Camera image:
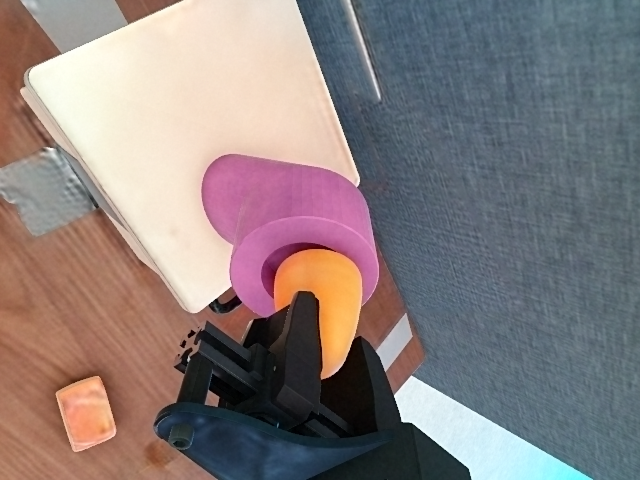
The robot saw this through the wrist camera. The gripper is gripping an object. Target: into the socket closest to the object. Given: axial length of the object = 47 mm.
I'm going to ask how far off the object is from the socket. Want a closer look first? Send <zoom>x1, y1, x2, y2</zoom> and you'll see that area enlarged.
<zoom>250, 170, 430, 350</zoom>
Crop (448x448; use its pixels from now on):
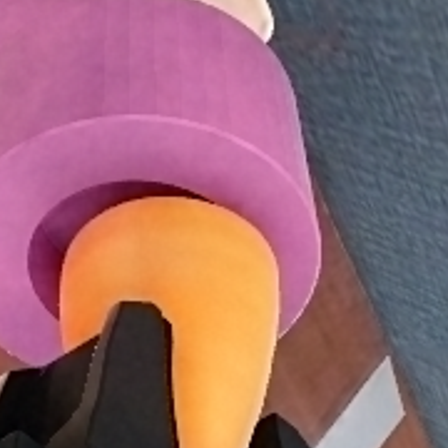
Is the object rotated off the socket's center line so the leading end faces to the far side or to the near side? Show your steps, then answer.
If it were straight, the object would be seen about 44° from end-on
It's seen about 41° from end-on
Its back end leans 44 - 41 = 3° to the near side, so its leading end points to the far side
Answer: Far side
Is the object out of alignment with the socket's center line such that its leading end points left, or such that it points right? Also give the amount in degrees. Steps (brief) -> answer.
Leading end at (168, 281)
10 mm back along its center line: (168, 322)
If it were straight, that would be at (169, 324)
The difference has a component of 1.3 px left
At about 6.26 px/mm, that's 1.3 / 6.26 = 0.2 mm
Its back end leans asin(0.2 / 10) = 1° that way, so its leading end points right
Answer: 1° right
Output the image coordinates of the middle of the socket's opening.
(135, 267)
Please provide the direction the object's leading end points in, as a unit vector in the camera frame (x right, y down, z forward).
[0.00, -0.58, 0.81]
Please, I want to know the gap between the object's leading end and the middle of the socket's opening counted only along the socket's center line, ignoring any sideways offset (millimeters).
3.5
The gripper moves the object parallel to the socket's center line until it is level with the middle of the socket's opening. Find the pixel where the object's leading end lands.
(167, 266)
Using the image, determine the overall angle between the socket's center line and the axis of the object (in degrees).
3
